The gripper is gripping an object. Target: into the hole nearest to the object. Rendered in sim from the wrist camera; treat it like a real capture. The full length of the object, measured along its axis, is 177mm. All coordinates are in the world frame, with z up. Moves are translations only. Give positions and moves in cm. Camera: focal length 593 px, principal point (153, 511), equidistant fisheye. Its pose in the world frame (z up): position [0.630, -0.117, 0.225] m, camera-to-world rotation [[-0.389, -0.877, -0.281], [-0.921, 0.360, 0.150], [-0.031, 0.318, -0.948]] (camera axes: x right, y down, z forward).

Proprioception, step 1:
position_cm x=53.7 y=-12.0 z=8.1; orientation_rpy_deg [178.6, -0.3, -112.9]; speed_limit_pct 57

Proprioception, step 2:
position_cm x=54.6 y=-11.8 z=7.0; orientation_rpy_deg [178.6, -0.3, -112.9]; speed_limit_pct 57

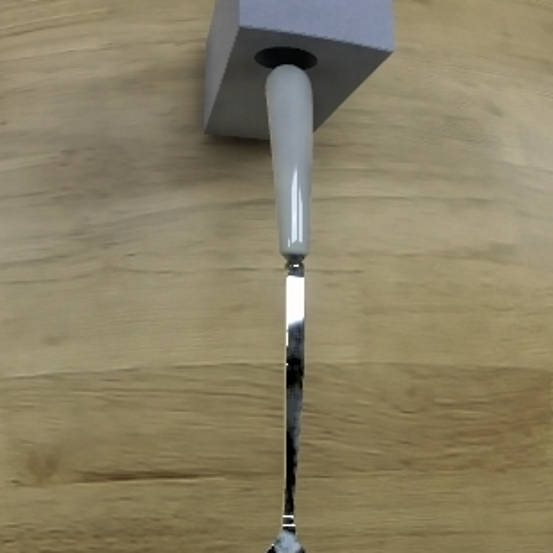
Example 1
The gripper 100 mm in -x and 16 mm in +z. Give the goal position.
x=44.6 y=-11.8 z=8.6
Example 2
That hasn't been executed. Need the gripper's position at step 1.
x=53.7 y=-12.0 z=8.1
